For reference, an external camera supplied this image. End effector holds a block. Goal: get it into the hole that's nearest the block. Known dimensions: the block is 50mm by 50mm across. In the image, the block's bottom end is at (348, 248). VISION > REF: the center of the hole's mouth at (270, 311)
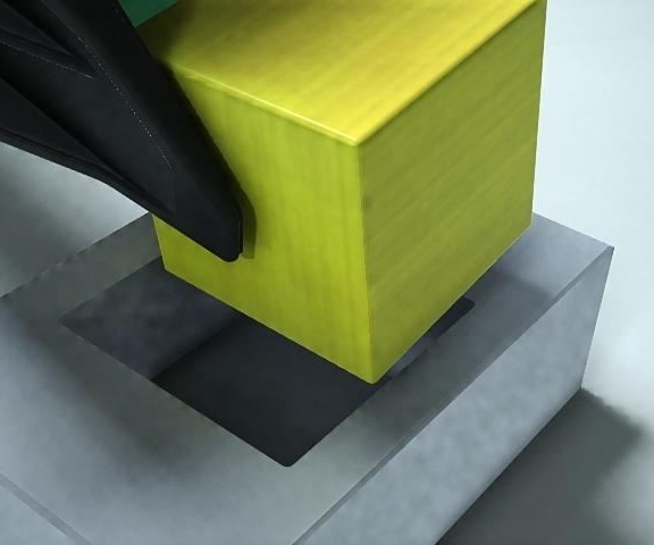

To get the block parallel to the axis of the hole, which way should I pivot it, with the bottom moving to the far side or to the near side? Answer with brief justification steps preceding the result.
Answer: If it were straight, the block would be seen about 54° from end-on
It's seen about 48° from end-on
Its upper end leans 54 - 48 = 6° to the near side, so its bottom points to the far side
Final answer: Near side
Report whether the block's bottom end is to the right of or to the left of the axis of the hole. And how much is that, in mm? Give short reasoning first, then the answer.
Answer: Bottom at (348, 248), hole at (270, 311)
Gap along the axis ≈ 7.2 mm
Pushed straight in, it lands at (346, 278)
Its miss has a component of 74.9 px right
Scale that way ≈ 5.28 px/mm
Offset = 74.9 / 5.28 = 14.2 mm
Final answer: Right, 14.2 mm
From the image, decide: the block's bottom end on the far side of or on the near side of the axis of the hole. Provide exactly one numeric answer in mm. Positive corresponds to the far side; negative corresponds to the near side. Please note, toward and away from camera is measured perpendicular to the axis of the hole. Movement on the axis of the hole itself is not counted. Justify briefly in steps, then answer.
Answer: Bottom at (348, 248), hole at (270, 311)
Gap along the axis ≈ 7.2 mm
Pushed straight in, it lands at (346, 278)
Its miss has a component of 35.8 px to the far side
Scale that way ≈ 3.27 px/mm
Offset = 35.8 / 3.27 = 10.9 mm
Final answer: 10.9
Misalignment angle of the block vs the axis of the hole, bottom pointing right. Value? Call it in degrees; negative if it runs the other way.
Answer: 6
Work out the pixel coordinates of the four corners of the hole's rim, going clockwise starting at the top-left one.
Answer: (55, 320), (257, 195), (477, 303), (287, 469)
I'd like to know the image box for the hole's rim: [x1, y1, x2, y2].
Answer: [55, 195, 477, 469]
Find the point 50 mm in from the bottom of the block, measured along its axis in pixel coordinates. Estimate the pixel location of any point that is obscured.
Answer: (330, 13)
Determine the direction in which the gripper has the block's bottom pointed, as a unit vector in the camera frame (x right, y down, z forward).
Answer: [0.08, 0.73, 0.68]
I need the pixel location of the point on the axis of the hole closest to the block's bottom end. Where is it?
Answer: (270, 280)
